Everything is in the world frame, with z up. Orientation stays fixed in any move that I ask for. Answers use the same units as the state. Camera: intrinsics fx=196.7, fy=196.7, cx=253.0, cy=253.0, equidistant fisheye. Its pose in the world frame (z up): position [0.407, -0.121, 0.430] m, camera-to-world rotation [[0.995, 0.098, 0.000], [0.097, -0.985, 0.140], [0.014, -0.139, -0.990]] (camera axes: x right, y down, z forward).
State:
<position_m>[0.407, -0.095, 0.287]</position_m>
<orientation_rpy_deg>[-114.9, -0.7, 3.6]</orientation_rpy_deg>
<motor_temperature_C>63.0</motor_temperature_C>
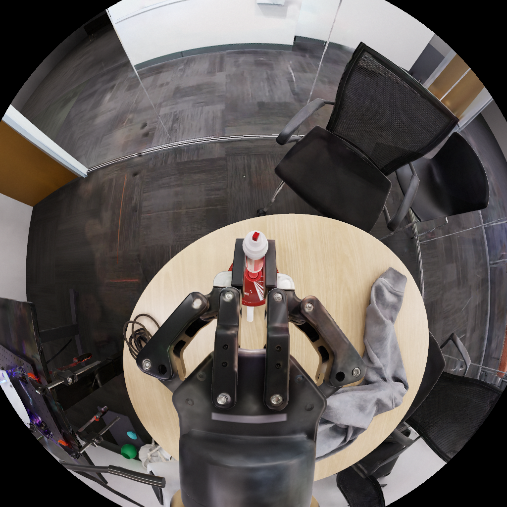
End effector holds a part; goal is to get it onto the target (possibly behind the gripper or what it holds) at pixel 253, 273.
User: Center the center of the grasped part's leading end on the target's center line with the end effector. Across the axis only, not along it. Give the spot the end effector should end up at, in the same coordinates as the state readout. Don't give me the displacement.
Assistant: [0.407, -0.104, 0.287]
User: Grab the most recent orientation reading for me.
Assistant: [-114.9, -0.7, 3.6]
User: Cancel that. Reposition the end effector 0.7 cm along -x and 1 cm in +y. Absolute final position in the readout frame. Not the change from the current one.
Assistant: [0.400, -0.085, 0.287]
